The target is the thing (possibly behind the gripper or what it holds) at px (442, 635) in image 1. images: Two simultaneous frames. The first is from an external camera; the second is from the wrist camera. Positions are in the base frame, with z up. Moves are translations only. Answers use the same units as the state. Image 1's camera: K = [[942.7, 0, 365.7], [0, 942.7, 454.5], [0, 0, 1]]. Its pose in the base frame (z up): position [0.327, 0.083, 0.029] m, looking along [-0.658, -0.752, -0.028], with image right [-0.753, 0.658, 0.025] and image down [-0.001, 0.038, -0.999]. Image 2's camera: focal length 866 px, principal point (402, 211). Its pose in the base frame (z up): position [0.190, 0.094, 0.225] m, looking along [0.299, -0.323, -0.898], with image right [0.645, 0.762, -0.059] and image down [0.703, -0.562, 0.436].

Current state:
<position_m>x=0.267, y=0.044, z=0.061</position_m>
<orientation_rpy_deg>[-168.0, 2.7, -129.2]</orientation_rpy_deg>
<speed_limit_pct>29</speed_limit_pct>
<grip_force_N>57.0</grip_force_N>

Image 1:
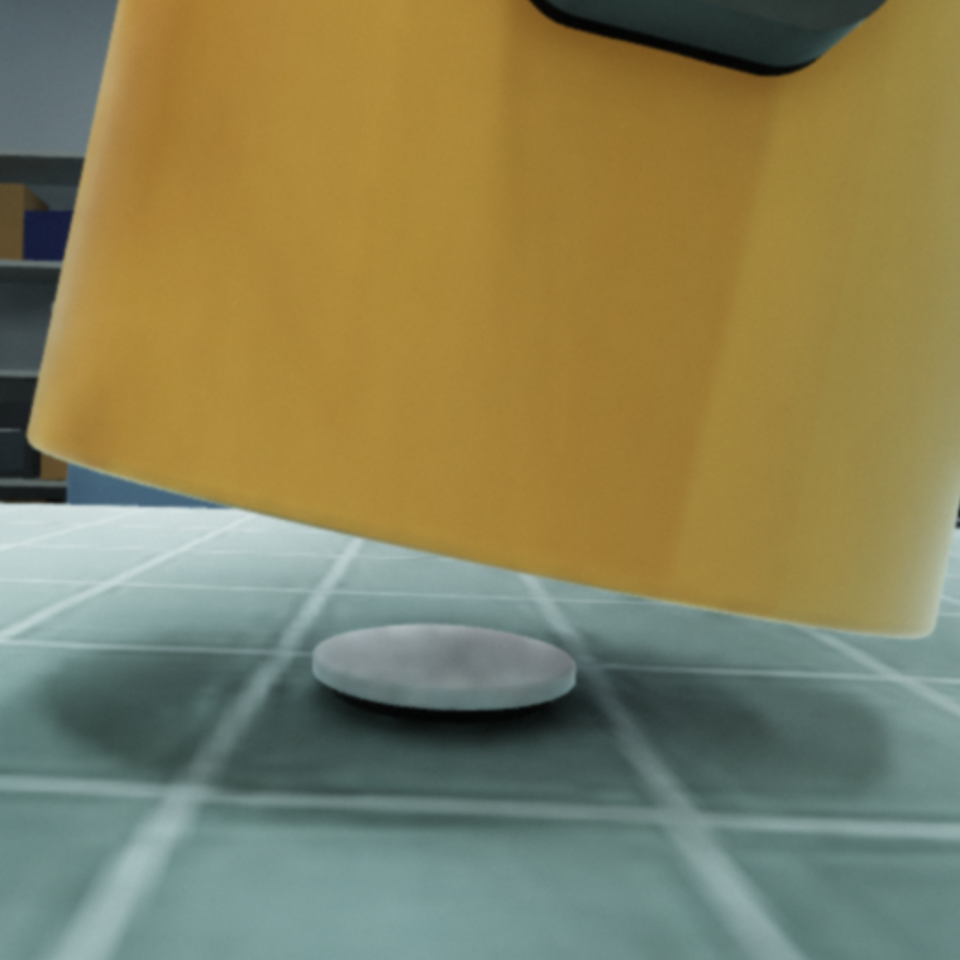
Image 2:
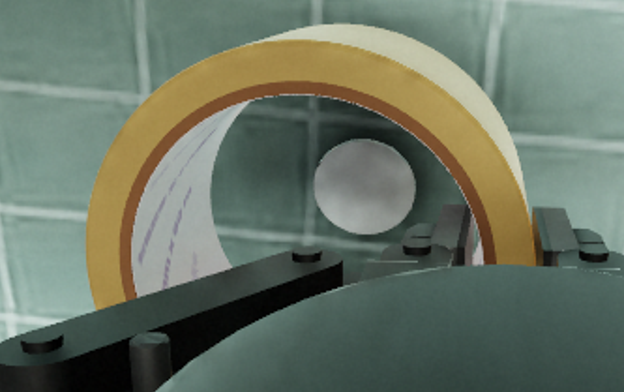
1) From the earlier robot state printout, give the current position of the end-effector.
x=0.267, y=0.044, z=0.061
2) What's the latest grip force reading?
57.0 N
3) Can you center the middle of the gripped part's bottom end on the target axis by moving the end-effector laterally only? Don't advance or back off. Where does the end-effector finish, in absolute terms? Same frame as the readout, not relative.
x=0.270, y=0.046, z=0.061
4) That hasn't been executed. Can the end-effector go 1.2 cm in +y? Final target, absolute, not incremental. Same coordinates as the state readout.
x=0.267, y=0.056, z=0.061
